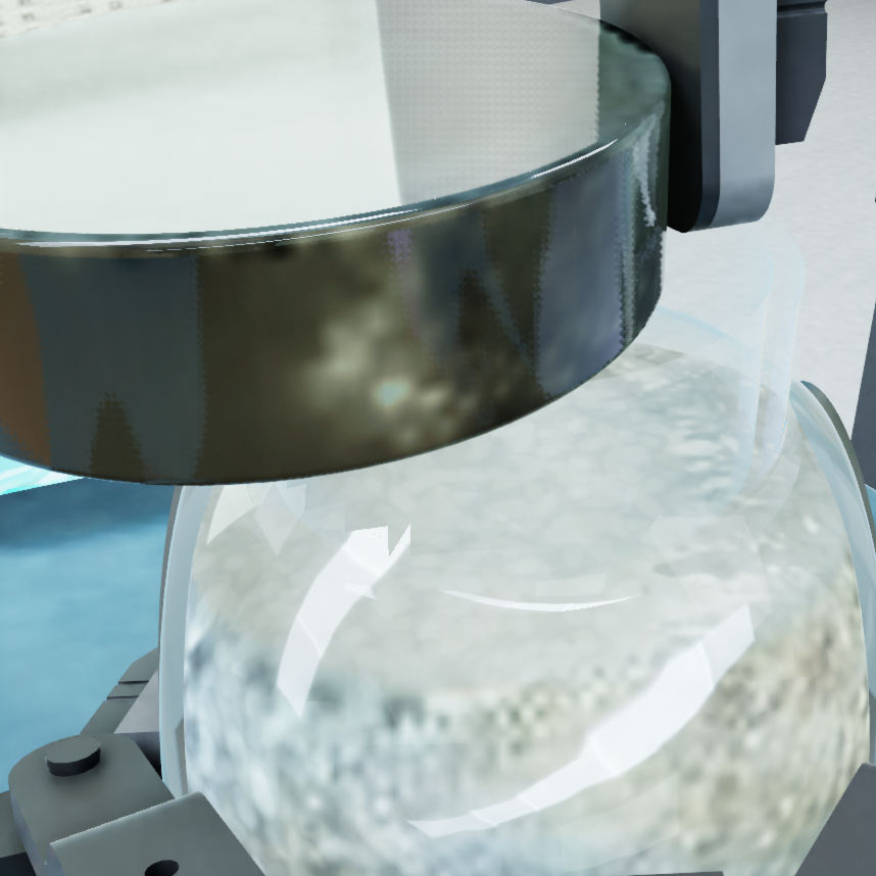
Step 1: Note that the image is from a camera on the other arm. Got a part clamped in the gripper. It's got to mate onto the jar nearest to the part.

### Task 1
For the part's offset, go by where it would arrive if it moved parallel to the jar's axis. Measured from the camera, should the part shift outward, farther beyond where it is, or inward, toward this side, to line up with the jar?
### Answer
Outward
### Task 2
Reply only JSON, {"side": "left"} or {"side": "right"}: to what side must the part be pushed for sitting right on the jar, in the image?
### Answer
{"side": "right"}
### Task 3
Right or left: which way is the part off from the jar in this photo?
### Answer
It's off to the left.
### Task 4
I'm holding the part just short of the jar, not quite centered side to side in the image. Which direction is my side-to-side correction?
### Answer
Rightward.
